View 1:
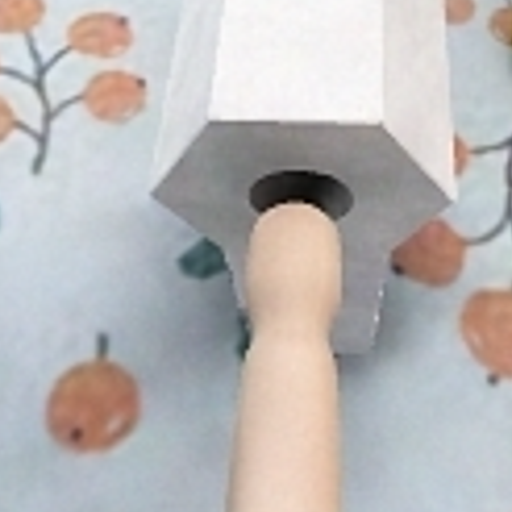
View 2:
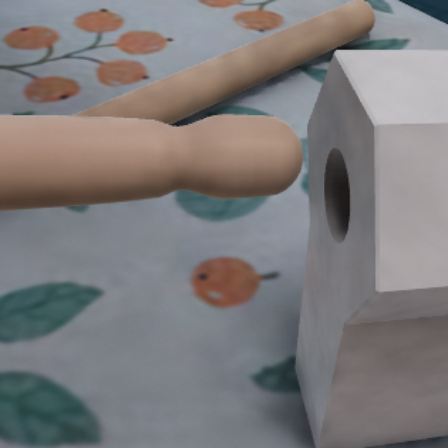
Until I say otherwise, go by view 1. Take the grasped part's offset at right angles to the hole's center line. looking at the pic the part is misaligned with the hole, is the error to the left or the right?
to the left

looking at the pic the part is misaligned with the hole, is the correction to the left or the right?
to the right

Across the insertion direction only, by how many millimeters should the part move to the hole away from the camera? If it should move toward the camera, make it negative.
+9.8 mm
